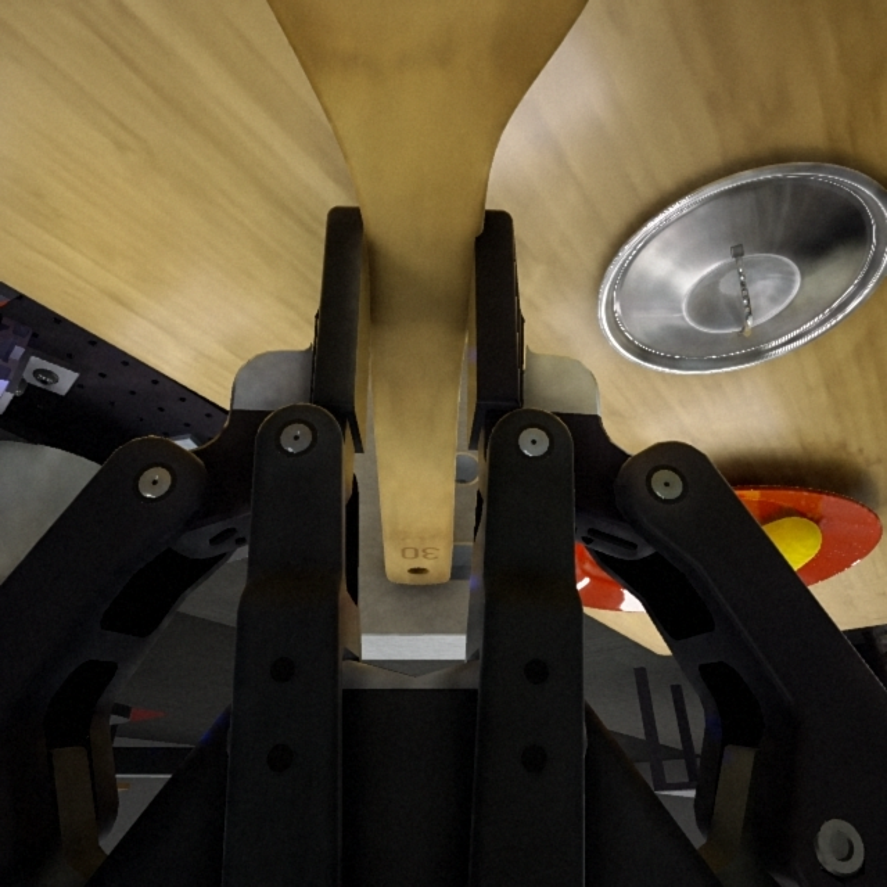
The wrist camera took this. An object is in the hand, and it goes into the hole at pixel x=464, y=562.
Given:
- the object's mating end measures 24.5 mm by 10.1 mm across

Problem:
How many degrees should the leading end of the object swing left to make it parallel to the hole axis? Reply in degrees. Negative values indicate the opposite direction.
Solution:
0
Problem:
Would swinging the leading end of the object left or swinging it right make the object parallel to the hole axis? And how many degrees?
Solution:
0 degrees
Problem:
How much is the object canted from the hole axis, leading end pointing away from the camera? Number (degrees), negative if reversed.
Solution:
-1
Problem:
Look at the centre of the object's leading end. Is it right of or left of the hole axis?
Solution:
left
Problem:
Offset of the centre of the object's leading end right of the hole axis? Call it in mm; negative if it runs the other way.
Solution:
-18
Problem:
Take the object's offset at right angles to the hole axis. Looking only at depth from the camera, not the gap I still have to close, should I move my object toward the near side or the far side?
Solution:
Toward the far side.
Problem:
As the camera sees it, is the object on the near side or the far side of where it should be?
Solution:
the near side
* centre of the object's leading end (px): (418, 574)
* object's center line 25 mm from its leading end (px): (418, 549)
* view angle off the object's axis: 21 degrees
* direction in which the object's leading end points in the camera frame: [-0.03, 0.54, 0.84]
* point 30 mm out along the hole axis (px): (469, 531)
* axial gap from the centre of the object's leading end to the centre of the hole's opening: 1 mm
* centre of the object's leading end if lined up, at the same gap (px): (464, 561)
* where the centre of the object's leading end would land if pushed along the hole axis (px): (418, 575)
